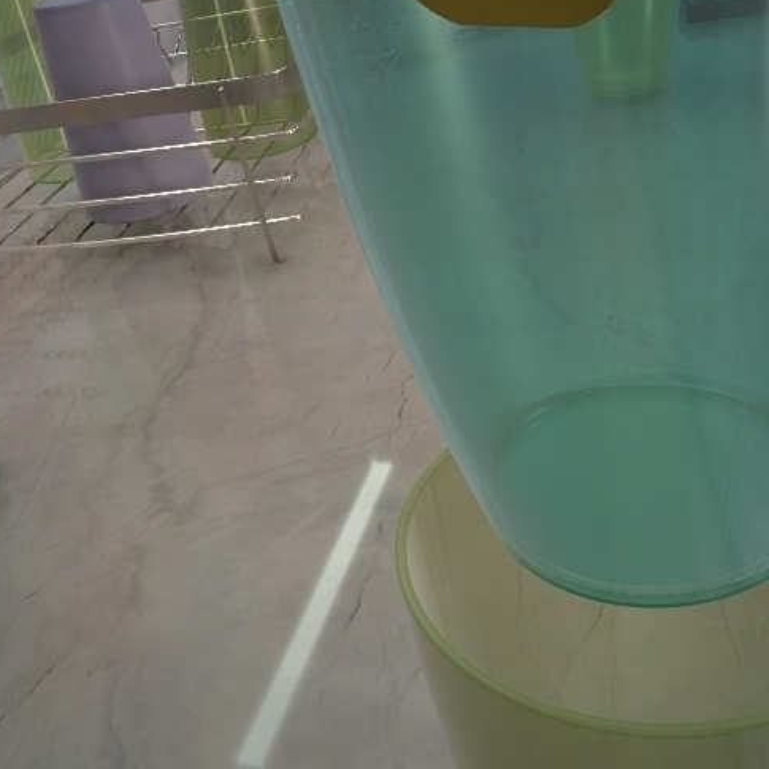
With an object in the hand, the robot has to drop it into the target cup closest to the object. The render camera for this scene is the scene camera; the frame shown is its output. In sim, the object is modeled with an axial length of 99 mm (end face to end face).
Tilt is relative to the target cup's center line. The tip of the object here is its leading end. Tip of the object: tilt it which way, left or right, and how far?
3° to the left

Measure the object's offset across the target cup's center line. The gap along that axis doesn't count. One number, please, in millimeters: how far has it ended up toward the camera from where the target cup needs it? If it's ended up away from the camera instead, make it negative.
-4.5 mm

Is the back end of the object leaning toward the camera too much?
Yes

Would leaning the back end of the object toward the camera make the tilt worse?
Yes

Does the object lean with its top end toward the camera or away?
toward

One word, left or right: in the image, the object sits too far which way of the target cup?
right

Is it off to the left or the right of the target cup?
right
